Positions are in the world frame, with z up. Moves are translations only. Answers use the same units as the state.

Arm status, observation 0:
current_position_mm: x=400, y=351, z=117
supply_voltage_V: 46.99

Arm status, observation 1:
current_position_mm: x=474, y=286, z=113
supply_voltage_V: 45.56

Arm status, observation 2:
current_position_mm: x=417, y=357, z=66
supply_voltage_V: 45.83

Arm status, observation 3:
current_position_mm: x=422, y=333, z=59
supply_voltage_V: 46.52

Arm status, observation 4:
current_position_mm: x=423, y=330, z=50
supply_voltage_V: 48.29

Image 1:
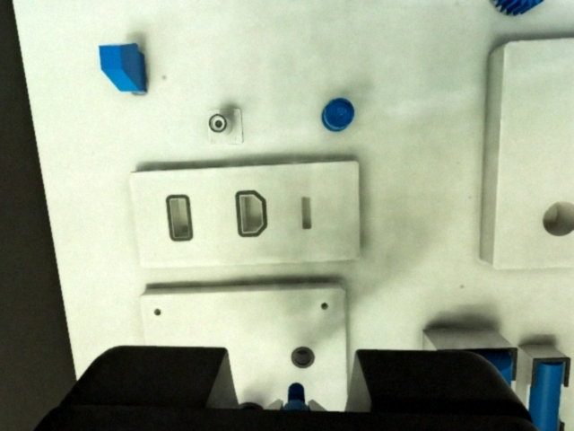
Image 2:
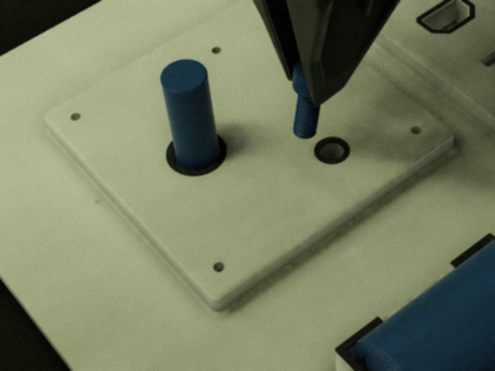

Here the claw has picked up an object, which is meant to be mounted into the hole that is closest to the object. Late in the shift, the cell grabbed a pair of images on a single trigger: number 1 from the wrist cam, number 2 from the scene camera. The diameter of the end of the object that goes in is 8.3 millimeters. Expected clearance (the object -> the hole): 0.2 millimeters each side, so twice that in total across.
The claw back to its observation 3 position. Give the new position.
x=422, y=333, z=59
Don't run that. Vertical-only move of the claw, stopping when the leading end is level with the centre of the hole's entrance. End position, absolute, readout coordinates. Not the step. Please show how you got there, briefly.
Now at x=423, y=330, z=50
Move by x=0, y=0, z=-14
x: 423 + 0 = 423
y: 330 + 0 = 330
z: 50 - 14 = 36
Answer: x=423, y=330, z=36
